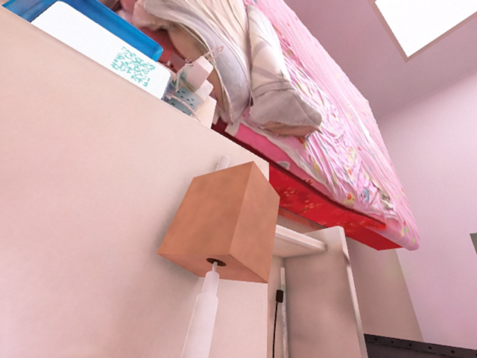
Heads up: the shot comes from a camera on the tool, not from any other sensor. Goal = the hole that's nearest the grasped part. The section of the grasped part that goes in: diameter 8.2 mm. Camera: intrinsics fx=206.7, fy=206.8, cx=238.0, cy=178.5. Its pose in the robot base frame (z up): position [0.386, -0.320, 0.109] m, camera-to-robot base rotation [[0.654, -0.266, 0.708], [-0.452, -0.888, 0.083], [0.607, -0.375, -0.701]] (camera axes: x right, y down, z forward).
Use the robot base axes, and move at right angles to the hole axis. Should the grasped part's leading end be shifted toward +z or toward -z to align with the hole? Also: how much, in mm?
4 mm -z
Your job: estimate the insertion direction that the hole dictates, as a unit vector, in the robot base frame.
[0.78, 0.62, 0.00]
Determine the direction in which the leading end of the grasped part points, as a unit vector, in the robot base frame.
[0.80, 0.49, -0.34]
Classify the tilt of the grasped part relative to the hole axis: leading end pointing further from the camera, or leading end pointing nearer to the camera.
Further
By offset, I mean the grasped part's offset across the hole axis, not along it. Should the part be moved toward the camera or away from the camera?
away from the camera
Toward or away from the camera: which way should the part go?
Away from the camera
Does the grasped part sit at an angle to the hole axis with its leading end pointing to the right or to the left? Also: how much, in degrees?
4 degrees left
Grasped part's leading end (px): (215, 262)
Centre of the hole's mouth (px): (216, 262)
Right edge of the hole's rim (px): (226, 265)
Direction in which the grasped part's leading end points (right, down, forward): [0.10, -0.53, 0.84]
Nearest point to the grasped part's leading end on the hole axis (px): (215, 265)
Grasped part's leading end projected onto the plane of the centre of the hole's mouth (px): (216, 259)
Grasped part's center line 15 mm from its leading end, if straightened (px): (204, 300)
